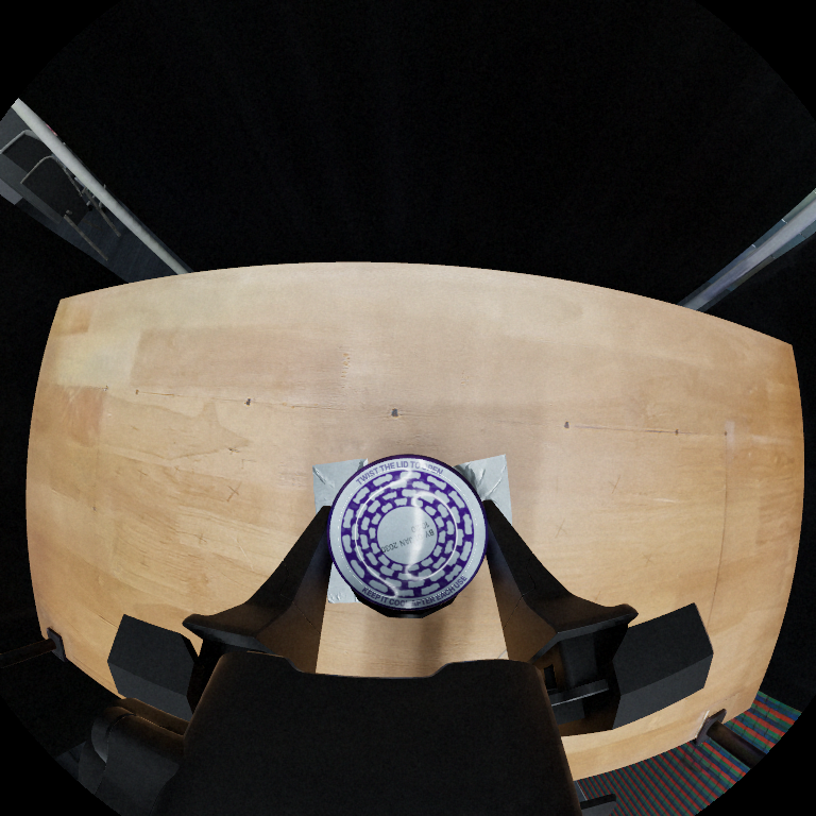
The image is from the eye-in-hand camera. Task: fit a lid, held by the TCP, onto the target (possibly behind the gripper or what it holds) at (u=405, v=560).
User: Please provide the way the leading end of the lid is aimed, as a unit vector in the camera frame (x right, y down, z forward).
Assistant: [0.03, 0.19, 0.98]
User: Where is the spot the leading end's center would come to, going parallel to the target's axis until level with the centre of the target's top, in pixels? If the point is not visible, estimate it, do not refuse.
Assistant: x=408, y=529
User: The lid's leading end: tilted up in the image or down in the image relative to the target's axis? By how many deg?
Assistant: down, 1 degree
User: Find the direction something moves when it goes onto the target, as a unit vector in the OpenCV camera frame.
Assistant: [0.04, 0.17, 0.98]
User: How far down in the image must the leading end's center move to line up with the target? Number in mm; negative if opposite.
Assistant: 14.6
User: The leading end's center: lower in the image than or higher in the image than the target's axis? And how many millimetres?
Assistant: higher, 14.6 mm
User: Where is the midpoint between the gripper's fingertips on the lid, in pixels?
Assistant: x=403, y=511
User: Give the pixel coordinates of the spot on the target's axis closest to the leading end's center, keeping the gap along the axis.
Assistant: x=404, y=564
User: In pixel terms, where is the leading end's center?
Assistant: x=407, y=532
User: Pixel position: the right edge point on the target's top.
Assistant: x=472, y=559
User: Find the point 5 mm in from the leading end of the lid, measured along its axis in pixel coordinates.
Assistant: x=407, y=534
